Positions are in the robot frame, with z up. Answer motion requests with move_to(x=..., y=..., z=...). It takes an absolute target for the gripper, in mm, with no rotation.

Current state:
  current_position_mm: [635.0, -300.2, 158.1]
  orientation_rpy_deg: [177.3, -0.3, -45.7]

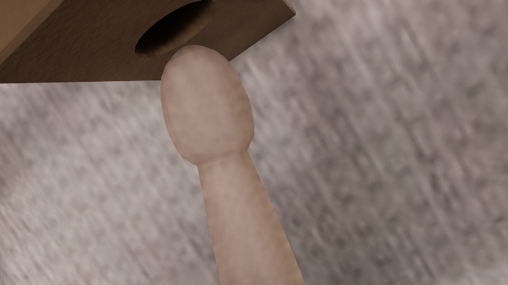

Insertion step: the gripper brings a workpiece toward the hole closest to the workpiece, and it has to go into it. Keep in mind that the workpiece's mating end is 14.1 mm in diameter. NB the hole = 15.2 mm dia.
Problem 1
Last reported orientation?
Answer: [177.3, -0.3, -45.7]
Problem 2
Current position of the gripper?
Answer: [635.0, -300.2, 158.1]
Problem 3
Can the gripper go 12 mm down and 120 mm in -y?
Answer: move_to(x=635.0, y=-420.2, z=146.1)
